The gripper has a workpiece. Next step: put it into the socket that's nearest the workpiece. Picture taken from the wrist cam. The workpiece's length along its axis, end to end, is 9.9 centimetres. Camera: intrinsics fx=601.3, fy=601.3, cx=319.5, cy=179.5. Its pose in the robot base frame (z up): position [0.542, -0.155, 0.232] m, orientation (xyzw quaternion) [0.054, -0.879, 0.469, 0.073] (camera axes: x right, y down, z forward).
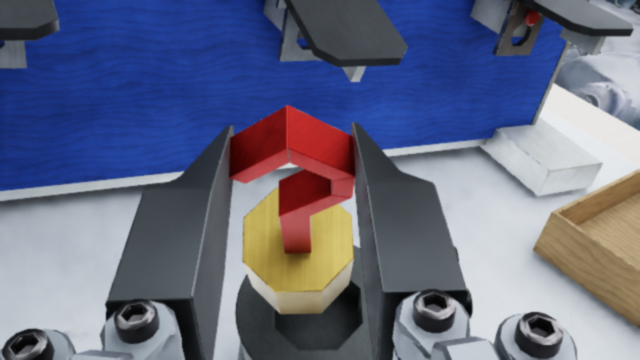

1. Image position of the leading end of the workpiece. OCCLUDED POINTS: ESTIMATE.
(300, 266)

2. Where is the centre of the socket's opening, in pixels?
(316, 306)

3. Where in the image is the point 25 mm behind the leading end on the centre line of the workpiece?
(298, 243)

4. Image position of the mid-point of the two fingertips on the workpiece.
(292, 132)

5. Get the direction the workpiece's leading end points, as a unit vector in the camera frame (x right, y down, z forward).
[0.00, 0.41, 0.91]

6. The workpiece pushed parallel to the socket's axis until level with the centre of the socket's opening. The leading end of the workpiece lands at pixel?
(301, 299)

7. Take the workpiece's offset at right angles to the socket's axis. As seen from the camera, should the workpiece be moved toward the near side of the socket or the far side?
near

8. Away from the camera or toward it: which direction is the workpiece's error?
Away from the camera.

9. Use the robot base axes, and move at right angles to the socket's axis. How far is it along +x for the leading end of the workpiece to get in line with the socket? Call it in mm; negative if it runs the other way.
-6.0

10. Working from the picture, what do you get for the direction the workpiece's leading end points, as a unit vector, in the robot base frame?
[-0.13, -0.53, -0.84]

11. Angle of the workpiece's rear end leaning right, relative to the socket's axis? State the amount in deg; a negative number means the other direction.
-0.4

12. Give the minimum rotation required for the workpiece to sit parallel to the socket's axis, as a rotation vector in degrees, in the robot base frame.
[11, 0, -2]

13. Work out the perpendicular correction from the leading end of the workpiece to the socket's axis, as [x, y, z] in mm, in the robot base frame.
[-6.0, 2.5, 0.0]

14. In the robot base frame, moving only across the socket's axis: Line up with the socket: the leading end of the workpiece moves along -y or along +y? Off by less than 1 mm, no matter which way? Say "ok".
+y

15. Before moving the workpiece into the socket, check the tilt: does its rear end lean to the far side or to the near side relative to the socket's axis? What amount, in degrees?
11.5 deg to the near side

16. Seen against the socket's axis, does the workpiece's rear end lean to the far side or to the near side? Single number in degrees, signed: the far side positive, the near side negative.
-11.5
